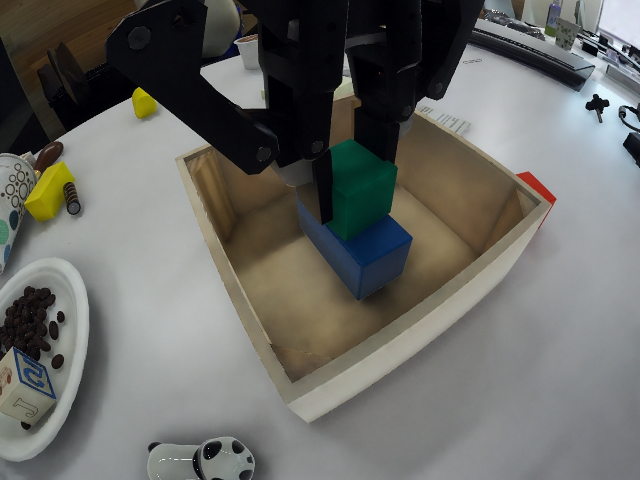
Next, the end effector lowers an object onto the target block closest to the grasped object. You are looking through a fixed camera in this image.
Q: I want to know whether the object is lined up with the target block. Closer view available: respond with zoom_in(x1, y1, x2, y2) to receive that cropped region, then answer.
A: zoom_in(260, 100, 470, 310)
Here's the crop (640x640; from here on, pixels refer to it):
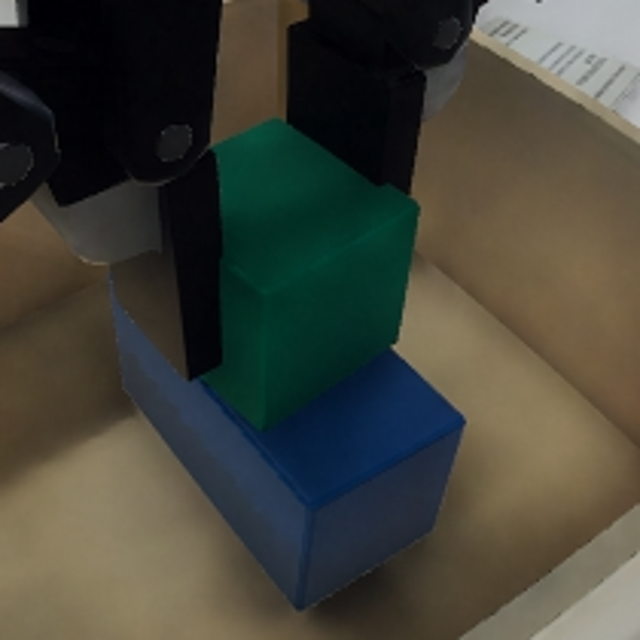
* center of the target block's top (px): [274, 337]
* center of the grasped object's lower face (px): [269, 331]
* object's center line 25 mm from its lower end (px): [271, 206]
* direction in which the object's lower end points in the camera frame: [0.06, 0.62, 0.78]
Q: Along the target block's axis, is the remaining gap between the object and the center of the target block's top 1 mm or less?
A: yes
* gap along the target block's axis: 0.7 mm
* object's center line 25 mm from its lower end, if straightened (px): [269, 206]
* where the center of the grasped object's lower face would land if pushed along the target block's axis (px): [269, 334]
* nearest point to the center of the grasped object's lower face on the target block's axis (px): [274, 334]
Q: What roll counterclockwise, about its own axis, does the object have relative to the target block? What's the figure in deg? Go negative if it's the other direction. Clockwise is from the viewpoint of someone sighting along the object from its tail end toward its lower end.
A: 7
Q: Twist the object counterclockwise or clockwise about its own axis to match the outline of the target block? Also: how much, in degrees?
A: clockwise, 7°
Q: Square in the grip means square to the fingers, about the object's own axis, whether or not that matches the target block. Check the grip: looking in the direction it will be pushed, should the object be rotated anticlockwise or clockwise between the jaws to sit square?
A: It should be rotated clockwise between the jaws.
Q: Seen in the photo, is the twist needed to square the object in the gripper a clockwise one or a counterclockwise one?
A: It's a clockwise twist.
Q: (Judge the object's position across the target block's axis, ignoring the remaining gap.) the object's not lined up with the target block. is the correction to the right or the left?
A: to the right
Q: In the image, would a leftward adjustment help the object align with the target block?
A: No
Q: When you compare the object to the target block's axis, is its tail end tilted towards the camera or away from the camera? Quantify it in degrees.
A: 0°
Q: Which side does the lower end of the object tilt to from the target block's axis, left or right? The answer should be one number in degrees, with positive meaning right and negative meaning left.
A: 0
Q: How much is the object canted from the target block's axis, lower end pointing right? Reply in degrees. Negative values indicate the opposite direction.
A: 0
